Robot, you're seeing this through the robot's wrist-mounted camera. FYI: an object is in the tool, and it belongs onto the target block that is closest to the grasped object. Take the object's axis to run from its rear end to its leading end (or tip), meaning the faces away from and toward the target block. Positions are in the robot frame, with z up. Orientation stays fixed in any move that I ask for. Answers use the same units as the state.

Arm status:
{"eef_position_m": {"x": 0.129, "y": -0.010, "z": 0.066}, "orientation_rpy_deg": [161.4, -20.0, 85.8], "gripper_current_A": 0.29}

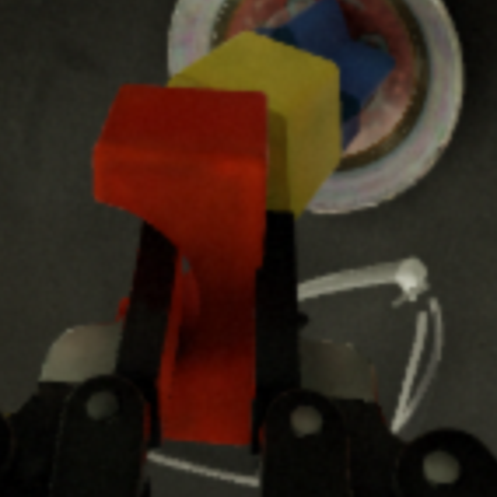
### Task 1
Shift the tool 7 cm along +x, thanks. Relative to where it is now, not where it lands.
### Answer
{"x": 0.070, "y": 0.000, "z": 0.000}

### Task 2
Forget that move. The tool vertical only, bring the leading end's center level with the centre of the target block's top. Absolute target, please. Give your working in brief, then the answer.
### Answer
Now at {"x": 0.129, "y": -0.010, "z": 0.066}
Move by {"x": 0.000, "y": 0.000, "z": -0.009}
x: 0.129 + 0.000 = 0.129
y: -0.010 + 0.000 = -0.010
z: 0.066 - 0.009 = 0.057
So: {"x": 0.129, "y": -0.010, "z": 0.057}
